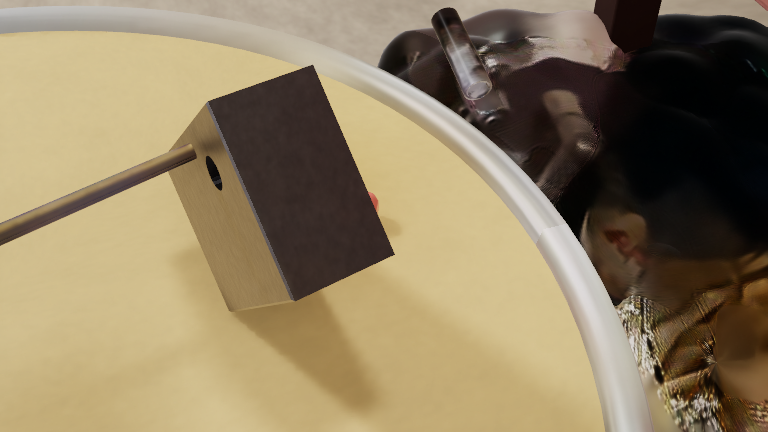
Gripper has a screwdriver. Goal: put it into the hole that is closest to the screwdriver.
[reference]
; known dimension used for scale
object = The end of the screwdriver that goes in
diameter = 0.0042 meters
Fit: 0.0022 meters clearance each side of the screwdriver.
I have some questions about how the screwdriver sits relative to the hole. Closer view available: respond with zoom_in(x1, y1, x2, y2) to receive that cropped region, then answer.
zoom_in(70, 100, 230, 260)
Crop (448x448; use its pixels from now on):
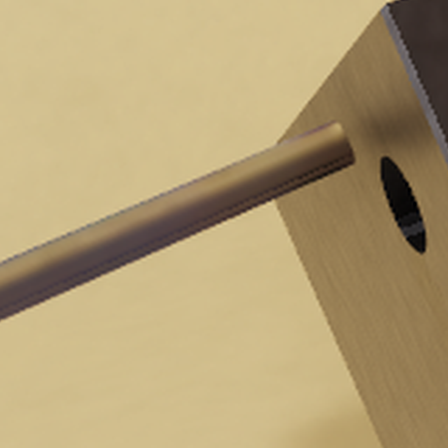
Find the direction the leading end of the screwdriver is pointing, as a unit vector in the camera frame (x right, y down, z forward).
[0.83, -0.42, 0.37]
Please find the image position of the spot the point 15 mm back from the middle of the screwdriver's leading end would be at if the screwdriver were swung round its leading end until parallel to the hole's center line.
[173, 205]
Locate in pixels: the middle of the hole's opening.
[403, 205]
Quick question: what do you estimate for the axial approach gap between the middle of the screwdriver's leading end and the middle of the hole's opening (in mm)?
1.5
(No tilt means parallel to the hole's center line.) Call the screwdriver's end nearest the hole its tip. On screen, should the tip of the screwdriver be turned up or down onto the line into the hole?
down
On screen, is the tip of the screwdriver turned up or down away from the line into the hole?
up
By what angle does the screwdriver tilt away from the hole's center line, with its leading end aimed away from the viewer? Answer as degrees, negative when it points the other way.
-2
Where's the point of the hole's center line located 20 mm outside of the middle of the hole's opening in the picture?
[172, 293]
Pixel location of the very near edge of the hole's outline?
[416, 200]
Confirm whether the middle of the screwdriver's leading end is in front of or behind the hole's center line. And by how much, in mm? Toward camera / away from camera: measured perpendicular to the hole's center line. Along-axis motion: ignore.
4.3 mm behind
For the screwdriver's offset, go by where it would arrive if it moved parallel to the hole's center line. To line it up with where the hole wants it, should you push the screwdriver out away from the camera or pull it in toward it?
Pull in
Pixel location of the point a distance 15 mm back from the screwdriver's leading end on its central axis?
[176, 215]
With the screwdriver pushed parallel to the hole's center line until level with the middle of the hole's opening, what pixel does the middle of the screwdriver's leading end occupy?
[360, 136]
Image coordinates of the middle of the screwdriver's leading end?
[343, 142]
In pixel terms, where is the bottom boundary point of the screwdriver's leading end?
[354, 164]
